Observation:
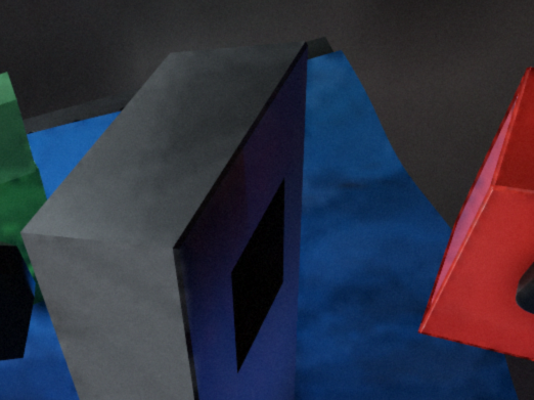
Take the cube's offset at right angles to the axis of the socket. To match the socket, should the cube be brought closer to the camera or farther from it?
Farther

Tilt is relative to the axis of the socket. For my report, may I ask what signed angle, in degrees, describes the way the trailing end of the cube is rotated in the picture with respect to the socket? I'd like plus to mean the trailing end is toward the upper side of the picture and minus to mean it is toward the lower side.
-7°

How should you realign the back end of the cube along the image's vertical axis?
Tilt it up

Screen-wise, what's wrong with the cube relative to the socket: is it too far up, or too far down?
It's too far up on the screen.

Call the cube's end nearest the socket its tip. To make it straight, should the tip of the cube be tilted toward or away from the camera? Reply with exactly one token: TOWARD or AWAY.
AWAY
